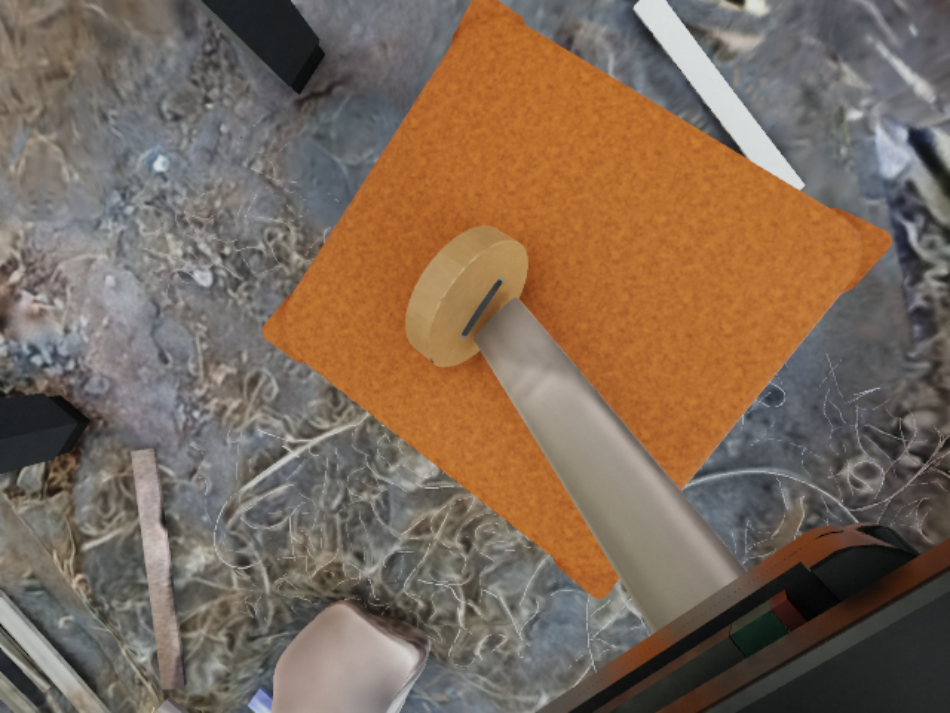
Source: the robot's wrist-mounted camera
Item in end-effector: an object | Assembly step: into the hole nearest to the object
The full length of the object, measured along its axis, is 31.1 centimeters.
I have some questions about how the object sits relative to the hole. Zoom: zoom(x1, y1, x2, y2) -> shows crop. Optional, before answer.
zoom(390, 210, 710, 530)
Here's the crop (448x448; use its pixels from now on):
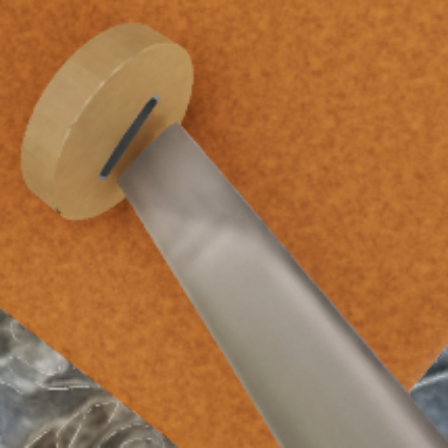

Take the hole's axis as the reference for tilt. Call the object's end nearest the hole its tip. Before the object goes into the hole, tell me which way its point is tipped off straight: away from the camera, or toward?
Away

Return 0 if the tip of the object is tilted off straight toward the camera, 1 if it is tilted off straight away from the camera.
1

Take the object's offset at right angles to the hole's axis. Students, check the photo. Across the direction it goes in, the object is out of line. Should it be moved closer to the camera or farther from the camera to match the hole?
Closer

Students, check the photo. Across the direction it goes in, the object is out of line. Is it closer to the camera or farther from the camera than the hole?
Farther

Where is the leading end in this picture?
(147, 153)

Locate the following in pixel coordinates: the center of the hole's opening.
(127, 137)

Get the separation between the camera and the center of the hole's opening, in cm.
20.1 cm

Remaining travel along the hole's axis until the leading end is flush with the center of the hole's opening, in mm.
4 mm

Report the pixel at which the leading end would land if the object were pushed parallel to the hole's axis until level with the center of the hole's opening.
(139, 147)

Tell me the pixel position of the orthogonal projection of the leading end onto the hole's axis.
(136, 144)

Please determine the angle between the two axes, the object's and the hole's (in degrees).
29 deg
